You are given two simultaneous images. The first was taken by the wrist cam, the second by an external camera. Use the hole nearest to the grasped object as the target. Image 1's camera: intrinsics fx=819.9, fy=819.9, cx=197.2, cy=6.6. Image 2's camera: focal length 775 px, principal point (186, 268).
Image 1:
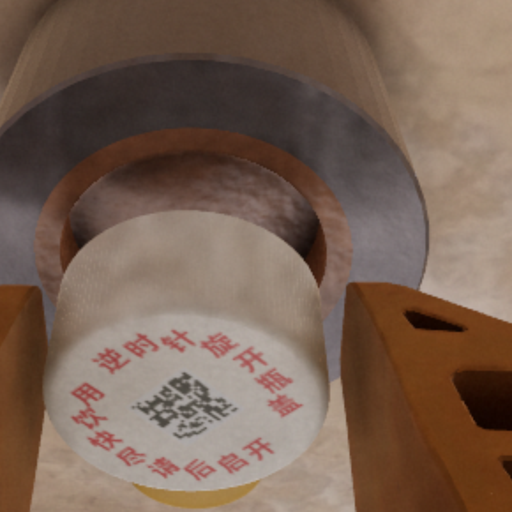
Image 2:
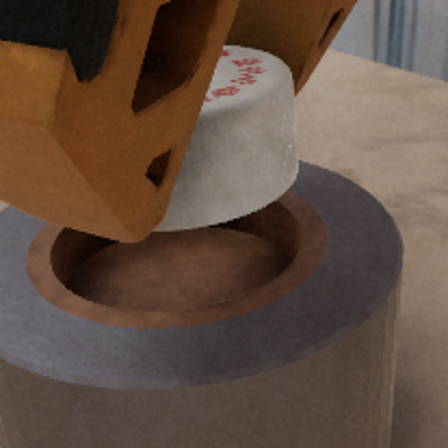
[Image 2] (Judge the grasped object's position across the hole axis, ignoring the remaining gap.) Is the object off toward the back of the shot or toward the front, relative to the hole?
Toward the front

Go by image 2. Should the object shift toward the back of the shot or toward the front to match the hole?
Toward the back

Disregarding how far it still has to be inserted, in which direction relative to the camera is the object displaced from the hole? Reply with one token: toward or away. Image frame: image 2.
toward

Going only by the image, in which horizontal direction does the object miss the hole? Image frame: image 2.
Rightward
